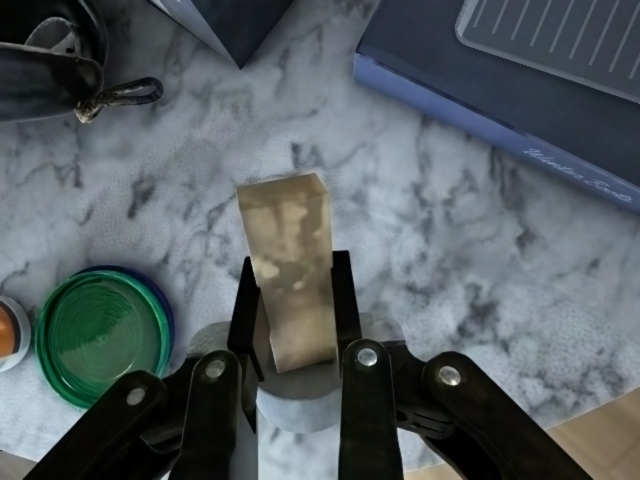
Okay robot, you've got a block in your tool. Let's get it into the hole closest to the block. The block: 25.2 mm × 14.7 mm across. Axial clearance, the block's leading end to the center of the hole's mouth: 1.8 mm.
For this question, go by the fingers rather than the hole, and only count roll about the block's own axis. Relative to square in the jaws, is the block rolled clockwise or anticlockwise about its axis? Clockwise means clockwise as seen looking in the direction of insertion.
Anticlockwise
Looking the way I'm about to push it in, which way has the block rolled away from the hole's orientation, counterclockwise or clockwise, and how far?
Counterclockwise, 18.9°.
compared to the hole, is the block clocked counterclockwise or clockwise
counterclockwise
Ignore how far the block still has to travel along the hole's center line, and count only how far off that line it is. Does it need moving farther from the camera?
Yes.
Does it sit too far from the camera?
No.
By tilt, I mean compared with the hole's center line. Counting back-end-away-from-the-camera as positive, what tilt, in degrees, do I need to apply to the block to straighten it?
5.4 degrees
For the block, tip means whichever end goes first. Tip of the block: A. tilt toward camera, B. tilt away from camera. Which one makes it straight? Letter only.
A
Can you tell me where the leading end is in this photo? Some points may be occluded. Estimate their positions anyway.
(304, 350)
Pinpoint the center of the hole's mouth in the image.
(302, 348)
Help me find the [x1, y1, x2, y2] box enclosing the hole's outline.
[268, 334, 334, 364]
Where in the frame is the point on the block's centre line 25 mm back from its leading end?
(298, 309)
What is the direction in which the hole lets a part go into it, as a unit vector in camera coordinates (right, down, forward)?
[0.09, 0.86, 0.51]
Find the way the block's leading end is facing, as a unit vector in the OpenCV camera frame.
[0.07, 0.81, 0.59]
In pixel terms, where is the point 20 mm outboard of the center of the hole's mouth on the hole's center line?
(296, 313)
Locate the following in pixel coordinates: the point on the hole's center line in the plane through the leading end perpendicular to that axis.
(302, 345)
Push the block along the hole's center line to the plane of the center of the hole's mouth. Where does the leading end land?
(305, 353)
